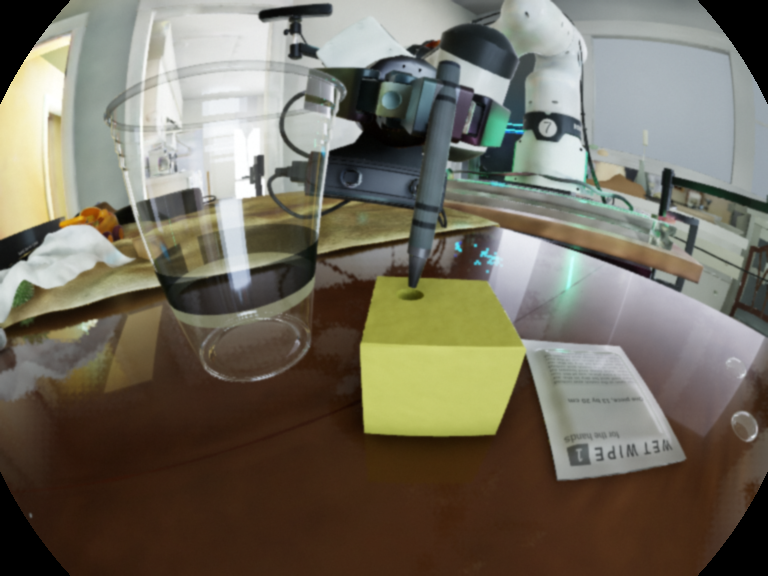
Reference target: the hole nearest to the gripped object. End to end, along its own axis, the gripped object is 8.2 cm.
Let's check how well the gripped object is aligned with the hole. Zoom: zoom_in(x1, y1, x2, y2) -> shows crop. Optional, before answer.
zoom_in(350, 200, 470, 320)
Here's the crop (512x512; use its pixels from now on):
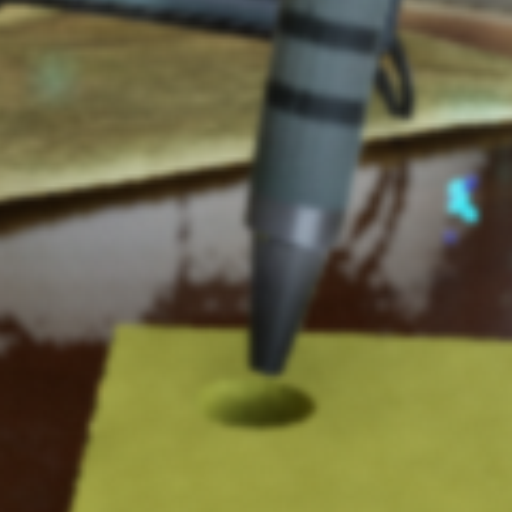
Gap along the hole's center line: 1 mm

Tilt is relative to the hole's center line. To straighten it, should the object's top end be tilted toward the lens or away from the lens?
Toward the lens, 9 degrees.
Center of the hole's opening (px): [253, 403]

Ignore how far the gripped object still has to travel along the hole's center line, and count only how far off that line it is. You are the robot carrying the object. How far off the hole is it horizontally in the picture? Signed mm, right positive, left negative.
+1 mm

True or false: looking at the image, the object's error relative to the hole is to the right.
True
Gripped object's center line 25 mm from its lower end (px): [322, 70]
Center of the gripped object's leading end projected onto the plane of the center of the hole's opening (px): [263, 391]

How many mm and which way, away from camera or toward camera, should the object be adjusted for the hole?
2 mm toward the camera.
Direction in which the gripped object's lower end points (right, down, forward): [-0.16, 0.94, 0.29]
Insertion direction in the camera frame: [-0.01, 0.91, 0.42]
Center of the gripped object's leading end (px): [264, 375]

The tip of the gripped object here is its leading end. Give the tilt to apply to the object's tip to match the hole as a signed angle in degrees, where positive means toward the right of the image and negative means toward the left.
+8°

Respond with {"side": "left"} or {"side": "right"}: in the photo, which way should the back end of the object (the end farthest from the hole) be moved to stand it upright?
{"side": "left"}
